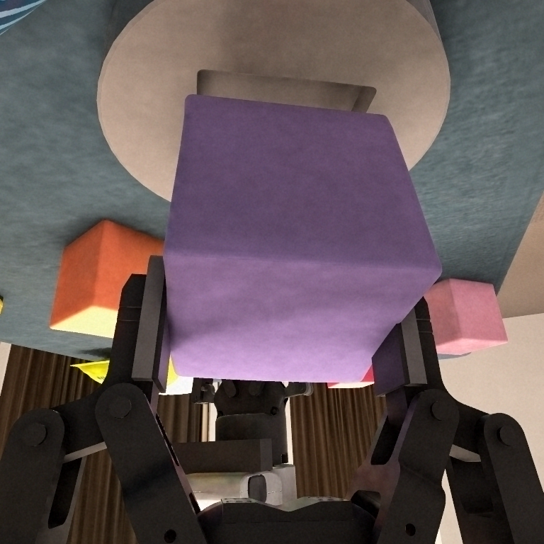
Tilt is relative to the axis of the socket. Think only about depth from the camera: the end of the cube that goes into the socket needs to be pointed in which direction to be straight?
Toward the camera

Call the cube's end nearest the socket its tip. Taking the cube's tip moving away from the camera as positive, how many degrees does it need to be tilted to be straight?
-14°

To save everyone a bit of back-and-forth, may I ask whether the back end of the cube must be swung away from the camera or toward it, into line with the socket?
Away

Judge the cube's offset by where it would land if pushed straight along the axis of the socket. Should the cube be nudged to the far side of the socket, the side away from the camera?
Yes

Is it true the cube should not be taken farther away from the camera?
No

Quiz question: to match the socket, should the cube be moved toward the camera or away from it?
Away from it
